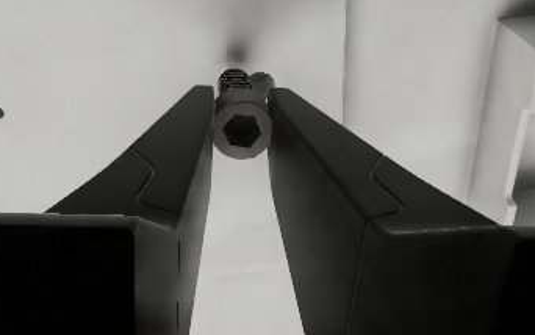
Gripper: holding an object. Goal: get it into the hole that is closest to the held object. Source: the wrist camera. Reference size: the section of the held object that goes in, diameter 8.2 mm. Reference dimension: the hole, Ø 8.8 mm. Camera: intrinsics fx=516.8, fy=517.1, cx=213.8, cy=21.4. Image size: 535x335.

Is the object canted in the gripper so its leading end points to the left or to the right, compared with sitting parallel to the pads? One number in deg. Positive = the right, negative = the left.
0
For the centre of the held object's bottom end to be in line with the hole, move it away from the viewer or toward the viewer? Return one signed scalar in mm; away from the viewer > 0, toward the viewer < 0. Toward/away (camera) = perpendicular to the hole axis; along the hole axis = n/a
6.3
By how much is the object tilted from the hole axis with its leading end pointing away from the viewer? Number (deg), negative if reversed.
13
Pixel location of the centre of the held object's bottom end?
(233, 83)
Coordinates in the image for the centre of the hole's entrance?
(258, 87)
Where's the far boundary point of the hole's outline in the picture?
(261, 101)
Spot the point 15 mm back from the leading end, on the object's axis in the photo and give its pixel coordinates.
(237, 105)
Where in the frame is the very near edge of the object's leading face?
(230, 67)
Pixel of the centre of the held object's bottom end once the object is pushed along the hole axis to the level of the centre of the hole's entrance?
(231, 72)
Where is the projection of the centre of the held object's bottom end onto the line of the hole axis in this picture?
(261, 98)
